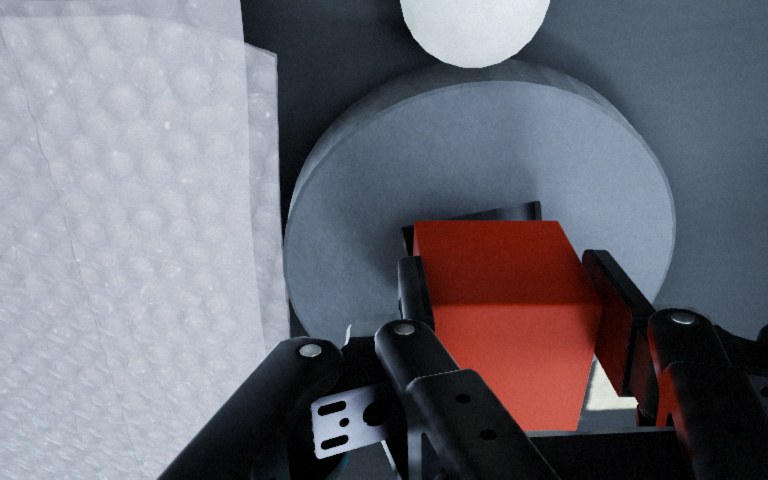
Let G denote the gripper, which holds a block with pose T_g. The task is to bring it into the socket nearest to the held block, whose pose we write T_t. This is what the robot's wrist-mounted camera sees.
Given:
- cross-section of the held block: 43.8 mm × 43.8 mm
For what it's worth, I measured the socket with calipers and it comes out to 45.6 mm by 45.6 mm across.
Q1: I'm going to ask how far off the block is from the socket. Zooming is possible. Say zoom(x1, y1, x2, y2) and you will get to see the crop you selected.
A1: zoom(320, 60, 710, 450)
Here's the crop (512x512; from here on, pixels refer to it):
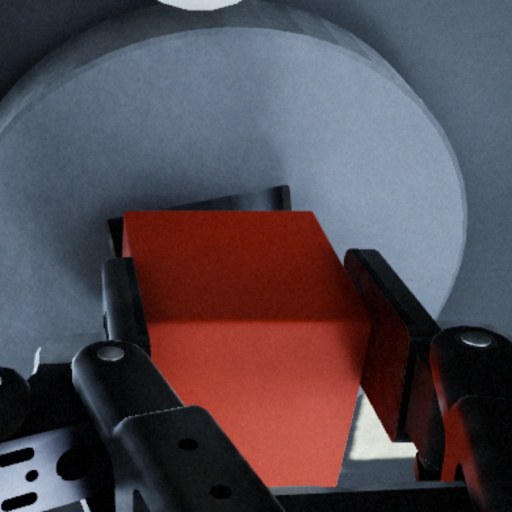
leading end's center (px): (210, 288)
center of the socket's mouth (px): (207, 275)
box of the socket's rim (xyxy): [103, 183, 301, 355]
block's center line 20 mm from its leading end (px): (224, 338)
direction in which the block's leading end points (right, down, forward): [-0.03, -0.50, 0.86]
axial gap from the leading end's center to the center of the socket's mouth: 11.9 mm
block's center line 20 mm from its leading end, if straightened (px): (224, 343)
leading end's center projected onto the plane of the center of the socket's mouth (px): (203, 260)
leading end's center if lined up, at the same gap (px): (214, 304)
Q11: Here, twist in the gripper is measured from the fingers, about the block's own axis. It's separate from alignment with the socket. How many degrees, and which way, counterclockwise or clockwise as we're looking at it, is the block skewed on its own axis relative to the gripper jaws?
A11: 2 degrees clockwise
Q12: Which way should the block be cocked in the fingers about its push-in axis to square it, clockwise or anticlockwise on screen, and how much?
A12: anticlockwise, 2°
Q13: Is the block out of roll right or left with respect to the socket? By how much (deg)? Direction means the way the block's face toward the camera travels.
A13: 13° right
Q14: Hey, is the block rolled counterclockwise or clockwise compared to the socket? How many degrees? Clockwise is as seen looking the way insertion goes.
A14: 13° clockwise
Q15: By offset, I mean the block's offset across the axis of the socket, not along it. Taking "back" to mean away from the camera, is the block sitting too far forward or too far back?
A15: too far forward
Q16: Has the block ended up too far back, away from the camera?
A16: No
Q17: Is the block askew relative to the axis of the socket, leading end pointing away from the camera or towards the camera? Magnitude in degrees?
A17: 4° away
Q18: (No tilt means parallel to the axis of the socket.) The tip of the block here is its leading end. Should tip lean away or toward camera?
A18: toward
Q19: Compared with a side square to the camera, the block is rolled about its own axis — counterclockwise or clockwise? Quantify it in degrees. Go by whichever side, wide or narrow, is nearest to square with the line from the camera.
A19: 18° clockwise
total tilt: 4°
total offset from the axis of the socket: 5.1 mm
